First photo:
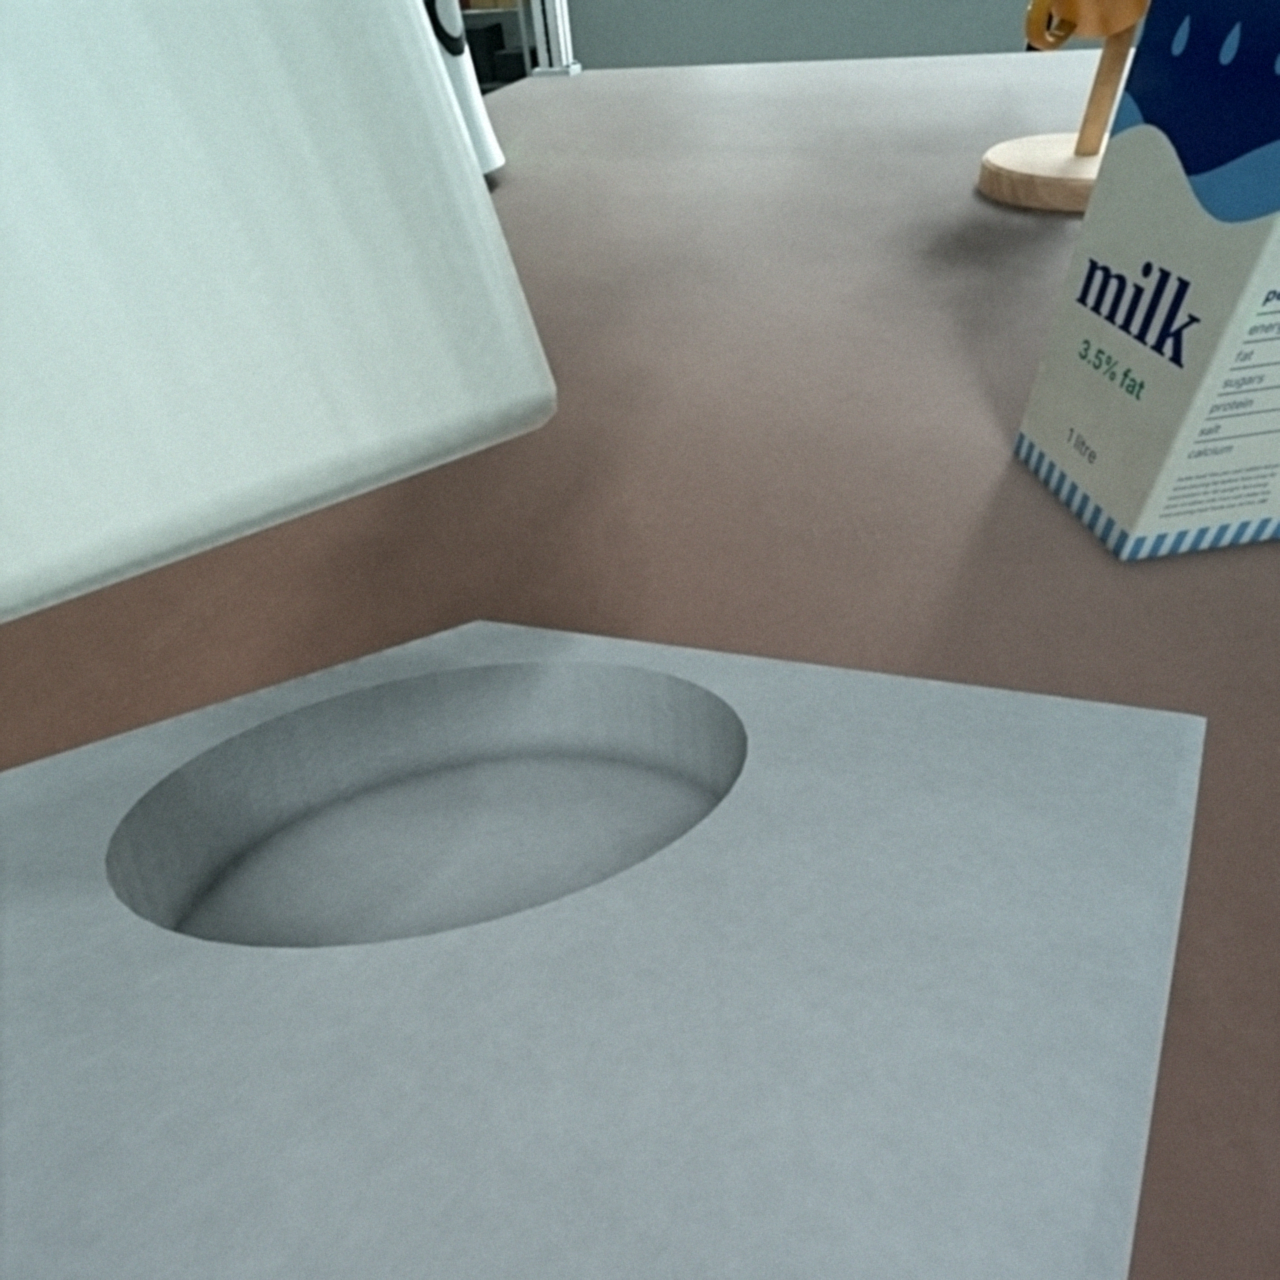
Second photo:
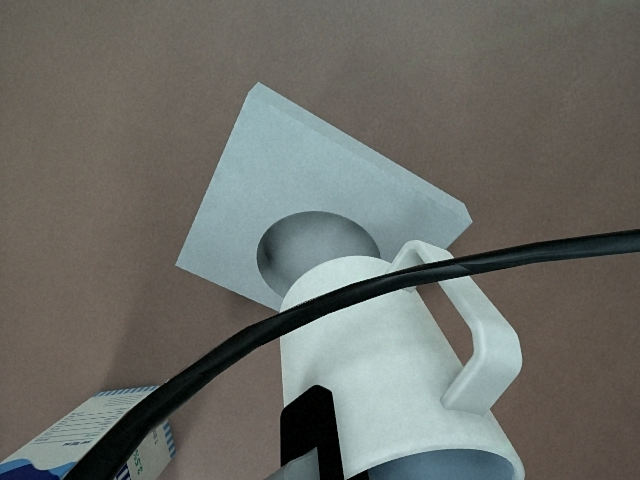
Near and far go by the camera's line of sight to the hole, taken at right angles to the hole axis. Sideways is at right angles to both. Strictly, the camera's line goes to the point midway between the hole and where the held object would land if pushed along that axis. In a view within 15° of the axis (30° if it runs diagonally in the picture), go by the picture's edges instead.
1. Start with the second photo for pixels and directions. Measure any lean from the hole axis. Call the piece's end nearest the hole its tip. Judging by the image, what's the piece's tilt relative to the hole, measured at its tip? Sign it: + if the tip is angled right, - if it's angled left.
-13°
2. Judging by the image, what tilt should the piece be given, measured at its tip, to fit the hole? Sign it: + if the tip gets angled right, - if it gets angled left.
13°
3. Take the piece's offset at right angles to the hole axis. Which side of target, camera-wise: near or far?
Far.
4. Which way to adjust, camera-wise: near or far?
Near.
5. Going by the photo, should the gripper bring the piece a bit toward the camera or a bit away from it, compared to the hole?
A bit toward the camera, 5 mm.
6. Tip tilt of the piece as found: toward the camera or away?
As found, the tip is tilted 5° away from the camera.
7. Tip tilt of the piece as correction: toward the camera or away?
As correction, the tip should be tilted 5° toward the camera.
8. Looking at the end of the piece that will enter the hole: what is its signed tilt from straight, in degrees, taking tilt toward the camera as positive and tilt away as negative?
-5°
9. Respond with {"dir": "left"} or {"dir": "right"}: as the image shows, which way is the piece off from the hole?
{"dir": "right"}
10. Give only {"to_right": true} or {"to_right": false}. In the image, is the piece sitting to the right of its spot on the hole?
{"to_right": true}
